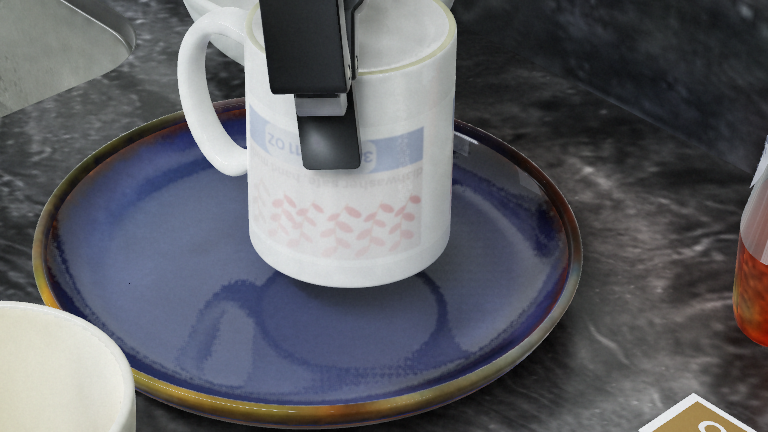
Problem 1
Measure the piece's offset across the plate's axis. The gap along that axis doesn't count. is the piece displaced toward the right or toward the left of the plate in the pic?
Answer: toward the right
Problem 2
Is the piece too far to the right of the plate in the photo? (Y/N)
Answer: Y
